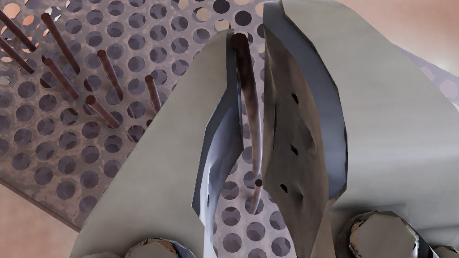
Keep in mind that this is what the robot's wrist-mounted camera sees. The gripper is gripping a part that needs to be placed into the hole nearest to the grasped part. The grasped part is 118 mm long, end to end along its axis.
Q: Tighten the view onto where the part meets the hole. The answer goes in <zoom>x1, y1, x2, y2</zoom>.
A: <zoom>220, 130, 320, 230</zoom>
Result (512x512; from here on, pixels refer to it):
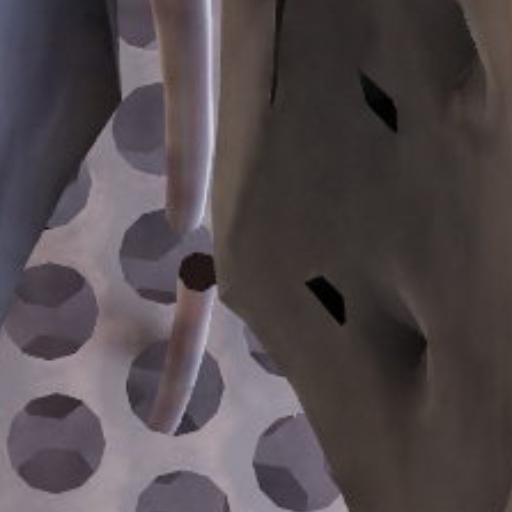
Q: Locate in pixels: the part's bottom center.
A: [184, 215]
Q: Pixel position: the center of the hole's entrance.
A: [167, 256]
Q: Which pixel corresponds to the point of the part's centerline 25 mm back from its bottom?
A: [175, 143]
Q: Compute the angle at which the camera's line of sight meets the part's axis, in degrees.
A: 11°
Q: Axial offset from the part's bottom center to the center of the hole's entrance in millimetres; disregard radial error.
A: Unclear when looking along the axis: probably 7 to 30 mm. A side view would settle it.
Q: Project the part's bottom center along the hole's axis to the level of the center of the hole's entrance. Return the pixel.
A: [174, 259]
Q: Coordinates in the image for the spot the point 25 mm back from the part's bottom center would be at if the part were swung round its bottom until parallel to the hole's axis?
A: [201, 143]
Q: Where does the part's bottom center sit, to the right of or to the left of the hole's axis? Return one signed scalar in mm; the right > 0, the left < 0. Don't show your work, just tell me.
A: 0.6
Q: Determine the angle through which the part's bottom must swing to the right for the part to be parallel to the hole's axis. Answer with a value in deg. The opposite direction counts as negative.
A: -4
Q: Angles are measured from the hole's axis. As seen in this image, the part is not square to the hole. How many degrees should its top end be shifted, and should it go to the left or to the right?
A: 4 degrees, to the right
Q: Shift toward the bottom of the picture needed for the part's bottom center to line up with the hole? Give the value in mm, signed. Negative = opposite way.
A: -0.3
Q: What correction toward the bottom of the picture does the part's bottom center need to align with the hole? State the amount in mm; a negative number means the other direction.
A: -0.3
